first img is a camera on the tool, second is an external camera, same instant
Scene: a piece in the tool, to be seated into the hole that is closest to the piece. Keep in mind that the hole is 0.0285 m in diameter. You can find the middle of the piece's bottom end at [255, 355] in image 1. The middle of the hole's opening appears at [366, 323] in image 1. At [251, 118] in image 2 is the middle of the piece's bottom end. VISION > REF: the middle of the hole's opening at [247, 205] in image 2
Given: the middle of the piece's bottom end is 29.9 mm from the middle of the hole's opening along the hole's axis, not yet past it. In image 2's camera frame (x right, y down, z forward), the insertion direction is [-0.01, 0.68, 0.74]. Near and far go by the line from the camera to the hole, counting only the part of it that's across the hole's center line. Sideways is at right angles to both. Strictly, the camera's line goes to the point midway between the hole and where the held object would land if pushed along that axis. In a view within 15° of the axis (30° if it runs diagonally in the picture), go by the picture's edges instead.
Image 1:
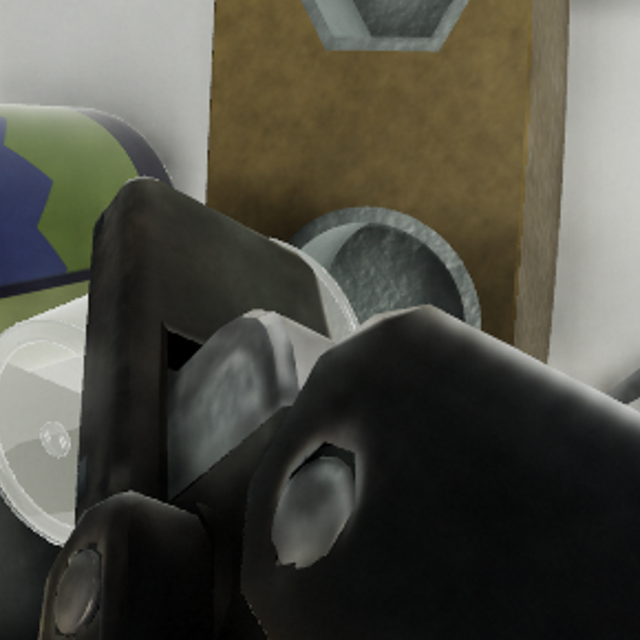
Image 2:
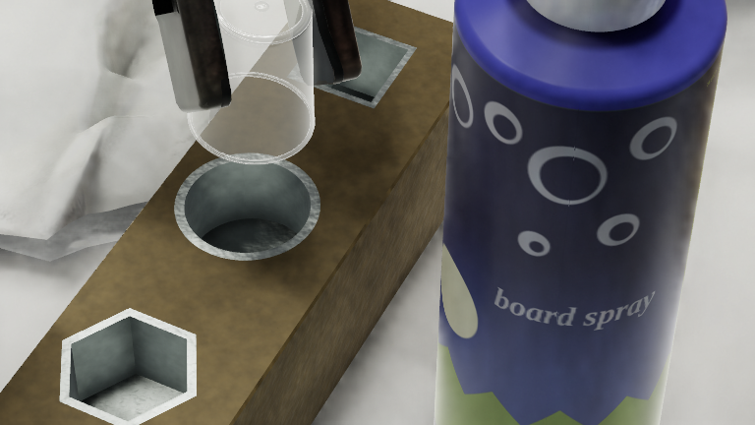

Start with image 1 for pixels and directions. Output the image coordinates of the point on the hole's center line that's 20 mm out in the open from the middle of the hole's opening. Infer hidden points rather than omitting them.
[311, 352]

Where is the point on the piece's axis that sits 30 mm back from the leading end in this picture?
[76, 430]

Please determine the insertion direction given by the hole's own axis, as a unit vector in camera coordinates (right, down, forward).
[0.45, -0.04, 0.89]

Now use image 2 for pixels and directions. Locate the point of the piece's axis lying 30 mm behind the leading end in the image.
[260, 16]

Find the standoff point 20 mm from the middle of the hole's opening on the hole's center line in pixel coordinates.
[244, 143]

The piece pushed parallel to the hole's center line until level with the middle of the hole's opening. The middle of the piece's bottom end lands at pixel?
[255, 212]

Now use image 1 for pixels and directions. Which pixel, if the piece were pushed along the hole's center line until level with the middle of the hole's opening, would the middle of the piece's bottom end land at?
[349, 313]

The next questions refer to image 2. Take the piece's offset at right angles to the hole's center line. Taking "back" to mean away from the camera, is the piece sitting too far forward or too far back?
too far forward

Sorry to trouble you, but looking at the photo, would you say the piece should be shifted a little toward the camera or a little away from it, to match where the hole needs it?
away

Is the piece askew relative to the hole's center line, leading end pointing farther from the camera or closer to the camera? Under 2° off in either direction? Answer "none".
none

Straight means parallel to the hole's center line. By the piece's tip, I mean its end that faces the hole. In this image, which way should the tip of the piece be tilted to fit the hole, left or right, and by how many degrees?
Right, 5.6 degrees

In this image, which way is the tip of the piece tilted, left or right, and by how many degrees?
Left, 5.6 degrees

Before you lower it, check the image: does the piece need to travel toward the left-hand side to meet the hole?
Yes

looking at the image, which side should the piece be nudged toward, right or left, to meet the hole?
left

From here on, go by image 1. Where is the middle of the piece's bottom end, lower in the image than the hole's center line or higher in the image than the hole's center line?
higher

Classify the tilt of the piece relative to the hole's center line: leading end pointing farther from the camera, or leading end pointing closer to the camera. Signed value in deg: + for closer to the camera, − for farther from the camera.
5.6

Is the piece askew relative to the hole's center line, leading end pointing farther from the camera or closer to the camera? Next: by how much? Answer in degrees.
closer, 5.6°
